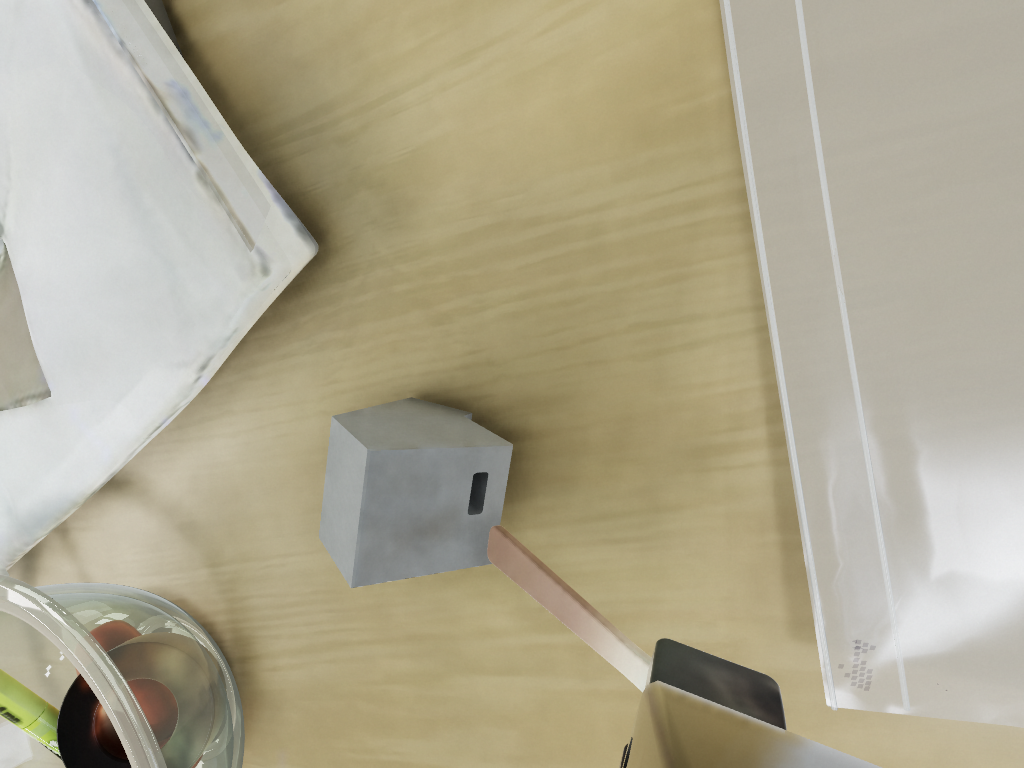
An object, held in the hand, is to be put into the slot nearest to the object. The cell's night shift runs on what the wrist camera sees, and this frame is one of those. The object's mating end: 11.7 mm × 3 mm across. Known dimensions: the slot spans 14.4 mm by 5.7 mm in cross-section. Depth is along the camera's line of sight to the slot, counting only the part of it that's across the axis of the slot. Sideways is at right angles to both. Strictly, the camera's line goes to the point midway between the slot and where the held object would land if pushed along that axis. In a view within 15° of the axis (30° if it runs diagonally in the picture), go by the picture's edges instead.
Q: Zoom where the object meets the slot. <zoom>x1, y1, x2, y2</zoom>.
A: <zoom>410, 440, 590, 620</zoom>
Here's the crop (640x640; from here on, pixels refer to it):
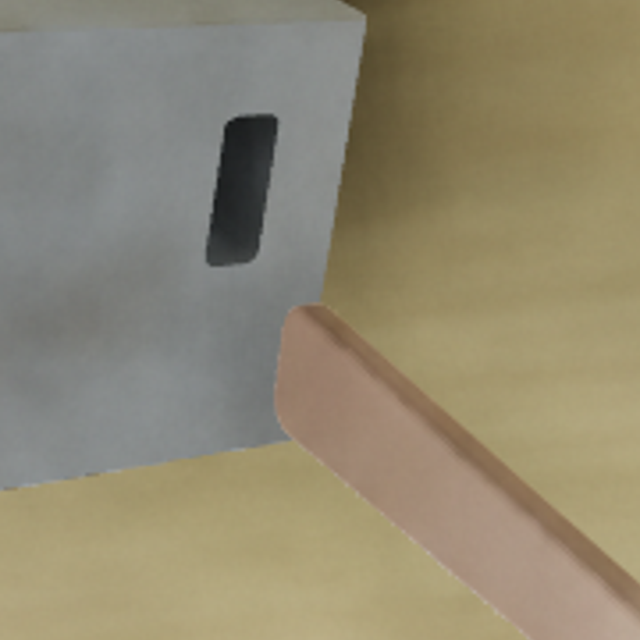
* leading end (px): (289, 355)
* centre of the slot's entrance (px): (241, 190)
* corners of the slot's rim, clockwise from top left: (226, 116), (280, 113), (256, 262), (203, 268)
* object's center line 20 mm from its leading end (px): (424, 471)
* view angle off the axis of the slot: 39°
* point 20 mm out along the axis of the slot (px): (363, 283)
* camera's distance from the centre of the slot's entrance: 19.0 cm
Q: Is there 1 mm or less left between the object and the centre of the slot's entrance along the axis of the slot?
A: no
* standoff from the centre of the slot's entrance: 14.7 mm
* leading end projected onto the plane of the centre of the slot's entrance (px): (205, 282)
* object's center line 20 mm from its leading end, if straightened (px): (425, 471)
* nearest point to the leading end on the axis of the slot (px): (328, 257)
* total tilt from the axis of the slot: 0°
